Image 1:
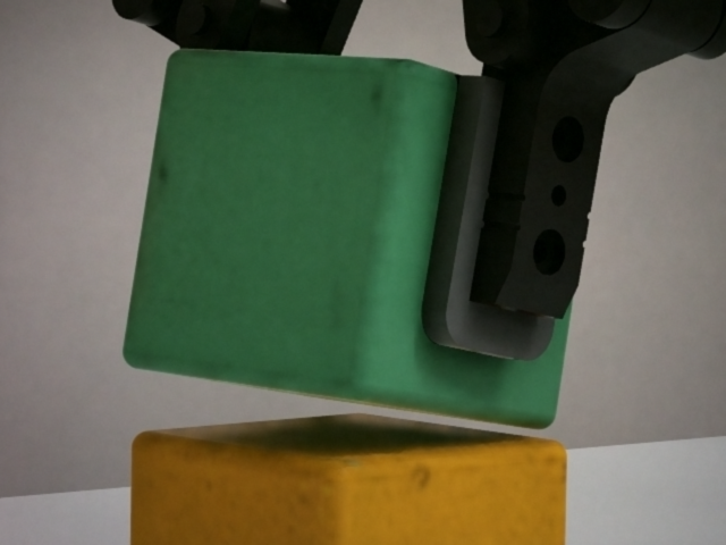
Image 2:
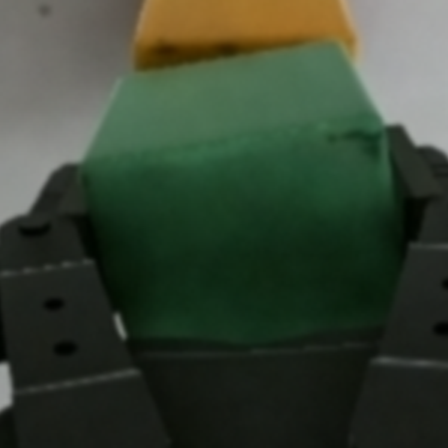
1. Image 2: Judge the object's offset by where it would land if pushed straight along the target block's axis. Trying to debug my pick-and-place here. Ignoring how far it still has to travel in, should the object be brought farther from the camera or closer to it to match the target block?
Closer
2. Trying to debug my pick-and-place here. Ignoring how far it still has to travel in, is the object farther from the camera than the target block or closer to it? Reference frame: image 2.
Farther
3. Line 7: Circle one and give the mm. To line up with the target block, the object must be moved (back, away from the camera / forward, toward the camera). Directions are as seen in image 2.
Forward, toward the camera, 2.2 mm
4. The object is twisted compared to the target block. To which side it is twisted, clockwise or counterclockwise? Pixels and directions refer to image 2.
Counterclockwise
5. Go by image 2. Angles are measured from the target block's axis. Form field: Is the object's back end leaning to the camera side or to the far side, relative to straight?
The back end leans 10.0° to the camera side.
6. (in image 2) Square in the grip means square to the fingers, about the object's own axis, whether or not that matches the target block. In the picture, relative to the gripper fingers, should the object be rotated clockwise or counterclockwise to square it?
It should be rotated clockwise.
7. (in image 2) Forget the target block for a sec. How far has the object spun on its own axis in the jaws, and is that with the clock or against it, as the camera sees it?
7.2 degrees against the clock
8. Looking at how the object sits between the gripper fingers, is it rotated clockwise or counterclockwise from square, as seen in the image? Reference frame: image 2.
Counterclockwise
